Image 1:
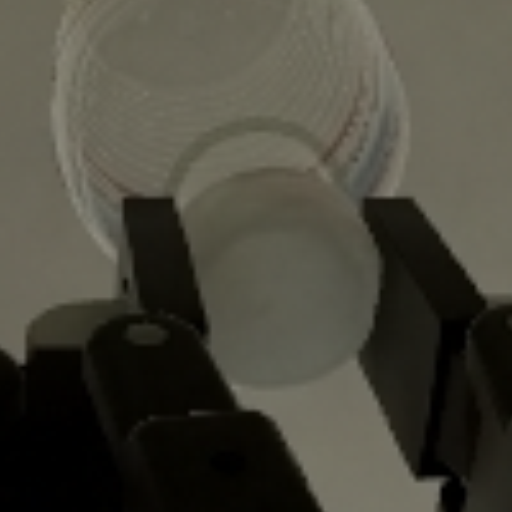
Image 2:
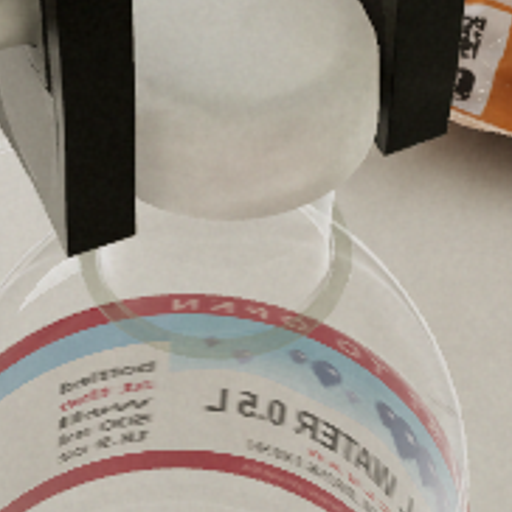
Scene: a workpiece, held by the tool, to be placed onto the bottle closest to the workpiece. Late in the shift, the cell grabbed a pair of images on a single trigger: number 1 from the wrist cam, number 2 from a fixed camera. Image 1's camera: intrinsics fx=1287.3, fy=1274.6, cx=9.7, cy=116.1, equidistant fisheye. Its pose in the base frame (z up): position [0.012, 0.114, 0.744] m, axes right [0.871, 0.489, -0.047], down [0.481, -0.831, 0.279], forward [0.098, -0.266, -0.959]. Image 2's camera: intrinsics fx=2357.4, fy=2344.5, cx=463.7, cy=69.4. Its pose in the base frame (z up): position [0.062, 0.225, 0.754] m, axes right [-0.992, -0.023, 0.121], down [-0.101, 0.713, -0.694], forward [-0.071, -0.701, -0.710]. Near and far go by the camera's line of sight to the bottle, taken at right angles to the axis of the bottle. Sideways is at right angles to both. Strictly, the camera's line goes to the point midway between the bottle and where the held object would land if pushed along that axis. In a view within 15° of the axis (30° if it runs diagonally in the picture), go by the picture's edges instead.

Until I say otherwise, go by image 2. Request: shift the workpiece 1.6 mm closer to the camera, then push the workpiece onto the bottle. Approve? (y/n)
No. Tilt the workpiece's rear end 3° right, pivoting on its leading end. Then make that move, and guide it straight on.
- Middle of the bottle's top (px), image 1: [266, 234]
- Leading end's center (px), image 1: [265, 264]
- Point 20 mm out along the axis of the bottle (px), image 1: [288, 293]
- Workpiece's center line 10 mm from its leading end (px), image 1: [279, 298]
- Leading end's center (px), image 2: [229, 115]
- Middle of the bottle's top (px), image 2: [220, 179]
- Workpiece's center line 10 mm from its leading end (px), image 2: [229, 40]
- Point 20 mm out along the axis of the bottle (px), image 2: [231, 37]
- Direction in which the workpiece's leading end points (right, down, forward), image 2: [-0.06, 0.72, 0.70]
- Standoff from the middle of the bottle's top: 7.7 mm
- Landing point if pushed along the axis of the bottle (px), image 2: [226, 168]
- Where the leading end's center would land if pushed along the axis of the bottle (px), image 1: [257, 242]
